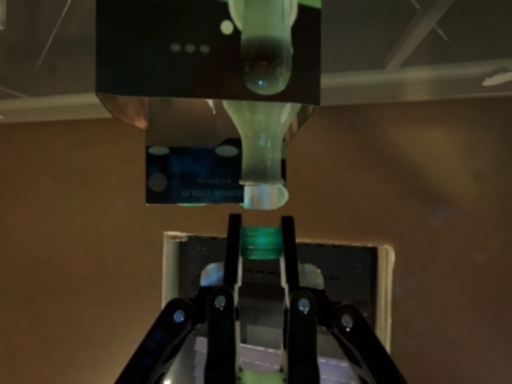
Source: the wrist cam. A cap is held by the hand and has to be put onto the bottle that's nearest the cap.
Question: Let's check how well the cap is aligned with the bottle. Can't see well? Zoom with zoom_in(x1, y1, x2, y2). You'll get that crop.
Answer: zoom_in(220, 180, 320, 280)
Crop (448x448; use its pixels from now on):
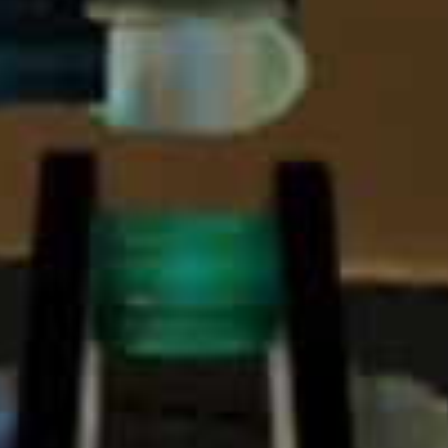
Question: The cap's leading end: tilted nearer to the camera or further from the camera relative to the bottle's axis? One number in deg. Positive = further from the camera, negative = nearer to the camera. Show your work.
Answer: Leading end at (183, 211)
10 mm back along its center line: (183, 288)
If it were straight, that would be at (182, 286)
The difference has a component of 4.0 px nearer to the camera
At about 2.05 px/mm, that's 4.0 / 2.05 = 2.0 mm
Its rear end leans asin(2.0 / 10) = 12° that way, so its leading end points further from the camera
So: 12
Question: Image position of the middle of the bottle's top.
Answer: (182, 125)
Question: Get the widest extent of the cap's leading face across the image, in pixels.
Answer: 194 px
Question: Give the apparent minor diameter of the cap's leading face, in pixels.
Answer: 3 px
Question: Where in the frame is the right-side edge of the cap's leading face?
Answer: (280, 213)
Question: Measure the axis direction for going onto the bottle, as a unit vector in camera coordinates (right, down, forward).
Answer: [0.02, -1.00, -0.01]
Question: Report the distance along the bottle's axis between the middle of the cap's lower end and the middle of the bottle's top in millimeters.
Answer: 11.6 mm
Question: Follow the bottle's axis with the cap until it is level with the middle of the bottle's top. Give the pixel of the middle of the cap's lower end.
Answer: (185, 125)
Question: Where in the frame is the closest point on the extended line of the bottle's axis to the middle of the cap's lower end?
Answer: (180, 211)
